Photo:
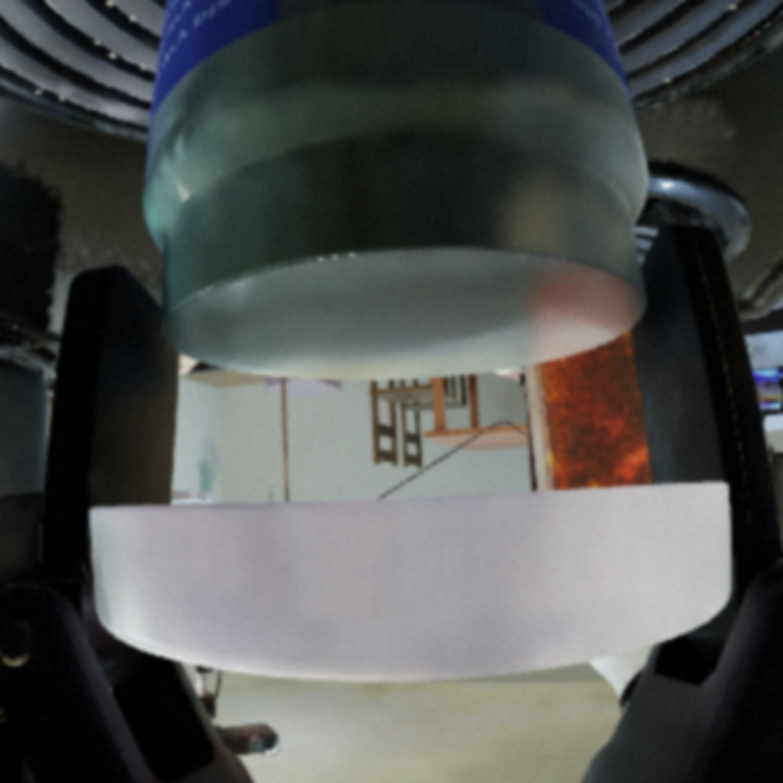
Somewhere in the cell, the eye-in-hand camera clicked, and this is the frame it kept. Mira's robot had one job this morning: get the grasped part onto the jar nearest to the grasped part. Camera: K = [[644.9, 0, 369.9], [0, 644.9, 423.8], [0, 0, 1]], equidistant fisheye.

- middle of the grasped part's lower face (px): (406, 500)
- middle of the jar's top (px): (403, 338)
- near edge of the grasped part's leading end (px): (404, 493)
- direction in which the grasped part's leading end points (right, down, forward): [-0.02, -0.99, 0.13]
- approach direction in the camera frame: [-0.04, -0.99, 0.11]
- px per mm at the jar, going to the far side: 1.9
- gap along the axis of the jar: 0.0196 m
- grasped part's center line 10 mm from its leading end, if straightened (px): (410, 592)

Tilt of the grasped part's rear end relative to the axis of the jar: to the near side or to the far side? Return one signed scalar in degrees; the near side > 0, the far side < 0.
1

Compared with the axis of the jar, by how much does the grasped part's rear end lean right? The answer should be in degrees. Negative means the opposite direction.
-1

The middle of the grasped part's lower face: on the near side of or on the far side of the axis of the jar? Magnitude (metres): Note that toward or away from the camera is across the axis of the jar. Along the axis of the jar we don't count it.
near side, 0.0074 m
